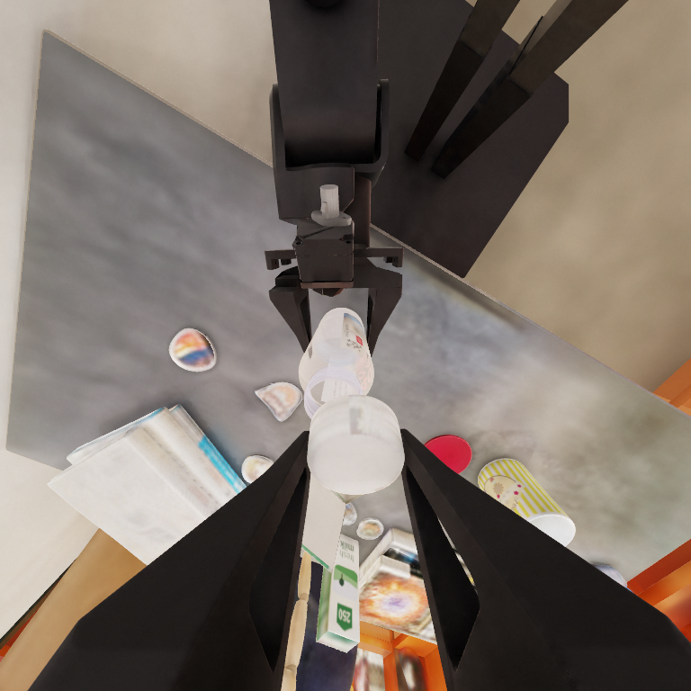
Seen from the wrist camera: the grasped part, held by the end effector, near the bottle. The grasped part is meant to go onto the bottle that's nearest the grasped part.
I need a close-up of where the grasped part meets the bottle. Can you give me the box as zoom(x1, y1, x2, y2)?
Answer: zoom(270, 320, 460, 510)
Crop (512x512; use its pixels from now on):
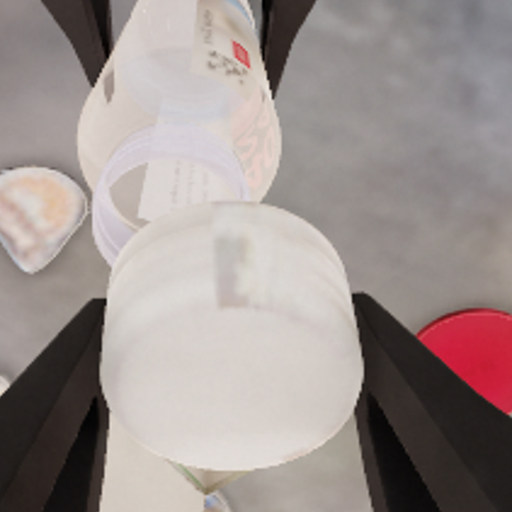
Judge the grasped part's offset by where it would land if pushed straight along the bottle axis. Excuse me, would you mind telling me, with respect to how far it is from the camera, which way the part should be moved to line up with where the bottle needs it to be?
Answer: Farther from the camera
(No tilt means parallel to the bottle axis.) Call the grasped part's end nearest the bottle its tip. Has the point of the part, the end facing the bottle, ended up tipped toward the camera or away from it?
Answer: Toward the camera
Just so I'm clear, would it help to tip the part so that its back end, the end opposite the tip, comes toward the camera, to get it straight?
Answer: Yes
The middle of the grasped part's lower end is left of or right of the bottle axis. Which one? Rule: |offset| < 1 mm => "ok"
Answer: right
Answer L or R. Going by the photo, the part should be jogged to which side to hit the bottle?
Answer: L
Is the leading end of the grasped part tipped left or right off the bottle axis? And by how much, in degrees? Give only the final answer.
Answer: 1° left
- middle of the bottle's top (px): (170, 226)
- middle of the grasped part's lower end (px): (227, 291)
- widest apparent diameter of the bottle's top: 158 px
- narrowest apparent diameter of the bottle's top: 137 px
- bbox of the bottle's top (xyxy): [91, 154, 248, 292]
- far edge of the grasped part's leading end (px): (221, 374)
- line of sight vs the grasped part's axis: 44°
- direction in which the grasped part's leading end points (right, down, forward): [0.00, -0.42, 0.91]
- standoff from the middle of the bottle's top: 26.8 mm
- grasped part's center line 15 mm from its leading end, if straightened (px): (229, 354)
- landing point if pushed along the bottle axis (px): (224, 212)
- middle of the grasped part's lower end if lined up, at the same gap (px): (160, 308)
